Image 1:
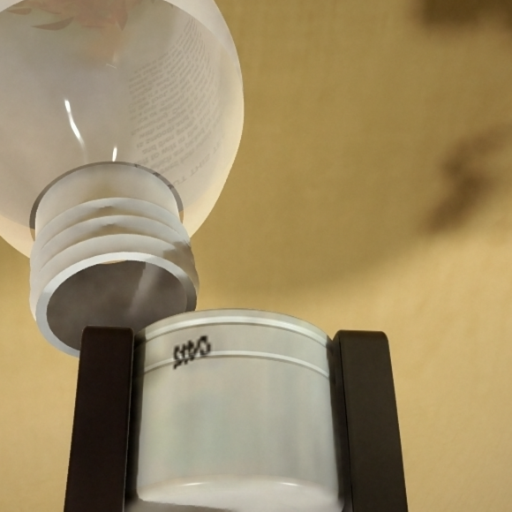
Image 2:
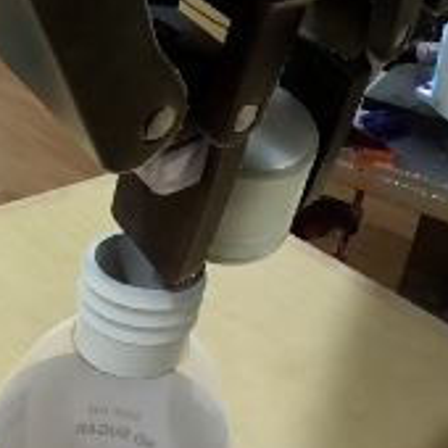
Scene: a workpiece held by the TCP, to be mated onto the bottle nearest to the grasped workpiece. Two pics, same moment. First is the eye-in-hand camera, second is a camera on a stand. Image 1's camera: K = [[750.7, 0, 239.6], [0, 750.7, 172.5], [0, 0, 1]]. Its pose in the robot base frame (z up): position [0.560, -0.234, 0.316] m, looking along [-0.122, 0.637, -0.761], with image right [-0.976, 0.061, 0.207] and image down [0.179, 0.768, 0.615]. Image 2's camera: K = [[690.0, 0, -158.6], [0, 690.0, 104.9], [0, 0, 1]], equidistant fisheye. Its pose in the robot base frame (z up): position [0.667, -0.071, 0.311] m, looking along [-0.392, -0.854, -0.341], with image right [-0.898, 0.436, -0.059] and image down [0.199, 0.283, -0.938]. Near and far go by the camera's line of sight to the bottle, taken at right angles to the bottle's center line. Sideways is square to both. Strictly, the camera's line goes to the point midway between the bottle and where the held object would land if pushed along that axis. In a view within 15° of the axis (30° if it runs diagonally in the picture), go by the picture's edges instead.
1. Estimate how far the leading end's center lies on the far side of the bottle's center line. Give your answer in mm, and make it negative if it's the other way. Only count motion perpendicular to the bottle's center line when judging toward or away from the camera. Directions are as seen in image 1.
5
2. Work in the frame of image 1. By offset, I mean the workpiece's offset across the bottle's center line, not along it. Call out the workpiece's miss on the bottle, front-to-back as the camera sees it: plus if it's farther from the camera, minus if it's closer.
+5 mm
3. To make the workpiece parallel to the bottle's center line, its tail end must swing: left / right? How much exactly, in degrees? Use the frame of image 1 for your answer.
right, 12°
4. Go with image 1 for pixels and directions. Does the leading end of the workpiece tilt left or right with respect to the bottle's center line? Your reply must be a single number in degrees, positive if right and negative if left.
12
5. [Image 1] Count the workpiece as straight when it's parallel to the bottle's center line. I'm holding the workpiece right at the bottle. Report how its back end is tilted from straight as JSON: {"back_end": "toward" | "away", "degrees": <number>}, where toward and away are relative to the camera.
{"back_end": "away", "degrees": 13}
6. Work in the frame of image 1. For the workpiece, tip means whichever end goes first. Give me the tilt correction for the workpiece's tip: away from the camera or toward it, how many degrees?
Away from the camera, 13°
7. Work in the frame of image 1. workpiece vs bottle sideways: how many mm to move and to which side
16 mm, left
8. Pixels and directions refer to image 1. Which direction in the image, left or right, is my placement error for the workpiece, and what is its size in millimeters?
Right, 16 mm
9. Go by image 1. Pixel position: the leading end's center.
[230, 354]
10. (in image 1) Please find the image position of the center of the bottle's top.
[118, 310]
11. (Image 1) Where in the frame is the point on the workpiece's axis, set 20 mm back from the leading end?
[231, 491]
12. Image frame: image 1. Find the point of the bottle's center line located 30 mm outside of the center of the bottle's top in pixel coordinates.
[137, 489]
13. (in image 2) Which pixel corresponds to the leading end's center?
[218, 206]
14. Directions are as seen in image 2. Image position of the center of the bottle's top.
[146, 258]
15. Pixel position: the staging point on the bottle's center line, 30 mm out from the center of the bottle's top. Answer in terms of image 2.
[166, 119]
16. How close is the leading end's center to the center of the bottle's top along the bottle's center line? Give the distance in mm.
9 mm
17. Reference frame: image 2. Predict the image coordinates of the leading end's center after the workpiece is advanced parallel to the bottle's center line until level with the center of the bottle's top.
[211, 243]
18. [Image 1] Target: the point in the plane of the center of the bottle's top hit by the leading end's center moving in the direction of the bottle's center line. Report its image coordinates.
[220, 310]
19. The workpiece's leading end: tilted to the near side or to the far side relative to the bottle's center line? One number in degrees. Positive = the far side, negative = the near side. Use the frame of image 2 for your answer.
17
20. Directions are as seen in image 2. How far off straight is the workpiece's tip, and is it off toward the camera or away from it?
17°, away from the camera
